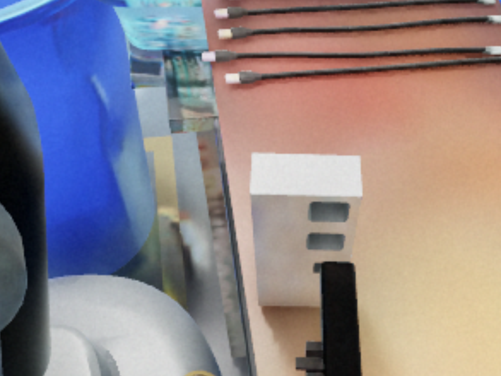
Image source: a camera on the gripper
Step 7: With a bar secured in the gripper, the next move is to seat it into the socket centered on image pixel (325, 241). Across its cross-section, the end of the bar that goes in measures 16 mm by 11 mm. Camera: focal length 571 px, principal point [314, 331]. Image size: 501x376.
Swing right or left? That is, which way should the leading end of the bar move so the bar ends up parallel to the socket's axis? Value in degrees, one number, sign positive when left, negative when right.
0

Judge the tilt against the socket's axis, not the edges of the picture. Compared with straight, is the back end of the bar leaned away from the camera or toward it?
Toward the camera

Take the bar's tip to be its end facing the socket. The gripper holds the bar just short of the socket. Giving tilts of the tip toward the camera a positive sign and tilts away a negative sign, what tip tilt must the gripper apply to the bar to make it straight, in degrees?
+3°

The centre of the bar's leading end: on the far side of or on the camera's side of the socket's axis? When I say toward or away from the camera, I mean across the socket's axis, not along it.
camera's side

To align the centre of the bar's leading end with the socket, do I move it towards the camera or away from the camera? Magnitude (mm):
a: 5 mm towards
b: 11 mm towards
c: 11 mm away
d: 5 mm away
c

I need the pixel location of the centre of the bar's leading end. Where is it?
[336, 266]

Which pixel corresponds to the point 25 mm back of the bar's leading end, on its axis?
[338, 310]

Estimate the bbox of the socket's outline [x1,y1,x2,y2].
[306, 232, 345, 250]

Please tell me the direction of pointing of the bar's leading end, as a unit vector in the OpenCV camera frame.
[-0.01, -0.85, 0.52]

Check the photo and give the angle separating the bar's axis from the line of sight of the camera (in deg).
52

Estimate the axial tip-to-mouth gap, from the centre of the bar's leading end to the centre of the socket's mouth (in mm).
23

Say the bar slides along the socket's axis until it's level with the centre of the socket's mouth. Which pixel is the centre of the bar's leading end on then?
[335, 228]
